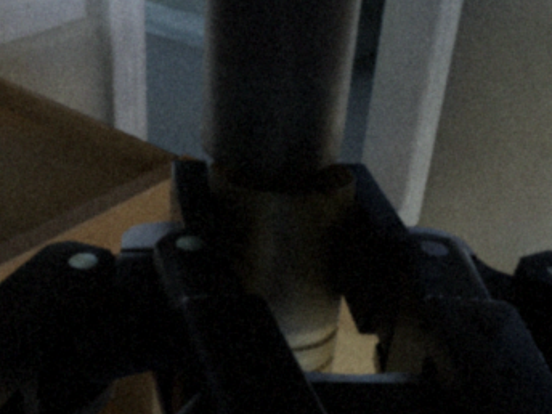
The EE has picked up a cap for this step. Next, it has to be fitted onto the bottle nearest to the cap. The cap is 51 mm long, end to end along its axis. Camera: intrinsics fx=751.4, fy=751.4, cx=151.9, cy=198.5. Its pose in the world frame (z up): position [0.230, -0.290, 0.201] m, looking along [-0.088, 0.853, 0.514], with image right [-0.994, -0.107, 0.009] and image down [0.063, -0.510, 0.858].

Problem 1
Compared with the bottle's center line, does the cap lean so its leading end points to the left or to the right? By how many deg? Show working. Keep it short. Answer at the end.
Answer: Leading end at (281, 170)
20 mm back along its center line: (272, 258)
If it were straight, that would be at (274, 249)
The difference has a component of 1.0 px to the left
At about 4.65 px/mm, that's 1.0 / 4.65 = 0.2 mm
Its tail end leans asin(0.2 / 20) = 1° that way, so its leading end points to the right
Answer: 1° right
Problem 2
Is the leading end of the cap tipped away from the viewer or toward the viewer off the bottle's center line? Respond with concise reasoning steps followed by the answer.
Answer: Leading end at (281, 170)
20 mm back along its center line: (272, 258)
If it were straight, that would be at (274, 249)
The difference has a component of 10.7 px toward the viewer
At about 2.62 px/mm, that's 10.7 / 2.62 = 4.1 mm
Its tail end leans asin(4.1 / 20) = 12° that way, so its leading end points away from the viewer
Answer: away
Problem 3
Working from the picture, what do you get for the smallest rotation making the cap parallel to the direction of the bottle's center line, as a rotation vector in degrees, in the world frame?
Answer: [-11, -4, 0]
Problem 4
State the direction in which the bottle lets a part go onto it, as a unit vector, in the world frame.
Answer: [0.00, 0.00, -1.00]
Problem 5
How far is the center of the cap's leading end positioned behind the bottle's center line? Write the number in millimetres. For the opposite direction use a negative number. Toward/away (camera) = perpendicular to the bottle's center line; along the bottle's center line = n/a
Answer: -3.0
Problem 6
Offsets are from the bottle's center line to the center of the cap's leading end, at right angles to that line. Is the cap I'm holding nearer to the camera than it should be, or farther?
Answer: It's nearer than it should be.
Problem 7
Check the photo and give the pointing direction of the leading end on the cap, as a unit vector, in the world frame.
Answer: [-0.07, 0.19, -0.98]
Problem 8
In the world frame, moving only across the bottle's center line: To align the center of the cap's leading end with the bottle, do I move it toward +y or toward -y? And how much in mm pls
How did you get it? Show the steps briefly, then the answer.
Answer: Move to the right ≈ -2.8 mm, along [-0.96, -0.28, 0.00]
Move away from the viewer ≈ 3.0 mm, along [-0.28, 0.96, 0.00]
y: -2.8 × -0.28 + 3.0 × 0.96 = 3.7 mm
Answer: 3.7 mm +y
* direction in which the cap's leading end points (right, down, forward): [0.04, -0.94, -0.33]
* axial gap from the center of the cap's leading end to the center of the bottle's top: 4.7 mm
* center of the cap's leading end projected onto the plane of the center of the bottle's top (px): (283, 150)
